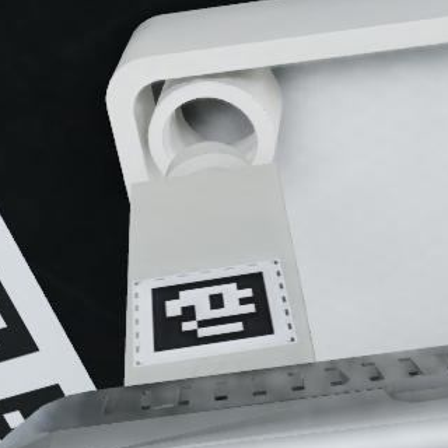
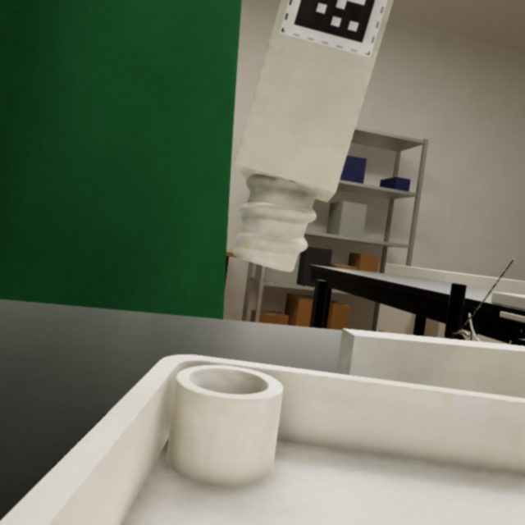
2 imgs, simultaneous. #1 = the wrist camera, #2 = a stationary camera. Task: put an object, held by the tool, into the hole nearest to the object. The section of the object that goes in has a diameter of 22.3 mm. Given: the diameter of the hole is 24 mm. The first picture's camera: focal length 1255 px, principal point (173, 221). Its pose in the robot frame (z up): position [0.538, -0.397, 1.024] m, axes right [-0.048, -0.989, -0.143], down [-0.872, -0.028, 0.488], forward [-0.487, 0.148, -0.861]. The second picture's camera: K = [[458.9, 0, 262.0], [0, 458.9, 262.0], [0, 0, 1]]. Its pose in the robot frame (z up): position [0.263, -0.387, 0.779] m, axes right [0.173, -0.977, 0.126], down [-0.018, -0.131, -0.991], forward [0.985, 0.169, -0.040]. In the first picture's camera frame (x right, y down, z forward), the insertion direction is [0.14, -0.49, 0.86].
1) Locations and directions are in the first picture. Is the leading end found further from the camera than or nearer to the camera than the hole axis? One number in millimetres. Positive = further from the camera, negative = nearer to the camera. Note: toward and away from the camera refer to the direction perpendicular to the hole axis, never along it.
-8.7

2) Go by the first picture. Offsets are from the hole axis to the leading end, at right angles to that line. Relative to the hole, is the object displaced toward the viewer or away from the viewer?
Toward the viewer

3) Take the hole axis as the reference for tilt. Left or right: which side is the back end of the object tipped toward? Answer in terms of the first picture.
Right

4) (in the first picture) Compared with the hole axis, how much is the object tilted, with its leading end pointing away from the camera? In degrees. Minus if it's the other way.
3

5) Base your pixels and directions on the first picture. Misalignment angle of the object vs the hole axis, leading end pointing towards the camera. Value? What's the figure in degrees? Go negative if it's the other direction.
-3

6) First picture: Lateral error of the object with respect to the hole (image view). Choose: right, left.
Right
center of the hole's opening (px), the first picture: (209, 141)
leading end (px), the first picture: (208, 179)
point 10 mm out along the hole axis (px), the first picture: (204, 158)
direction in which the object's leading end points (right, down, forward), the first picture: [-0.01, -0.48, 0.88]
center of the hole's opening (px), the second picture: (228, 380)
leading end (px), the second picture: (262, 263)
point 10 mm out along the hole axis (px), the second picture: (232, 348)
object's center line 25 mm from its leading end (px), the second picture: (284, 187)
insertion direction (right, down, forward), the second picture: [-0.13, 0.99, 0.04]
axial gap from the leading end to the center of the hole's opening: 36.4 mm
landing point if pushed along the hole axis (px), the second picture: (248, 375)
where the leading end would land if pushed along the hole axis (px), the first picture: (226, 113)
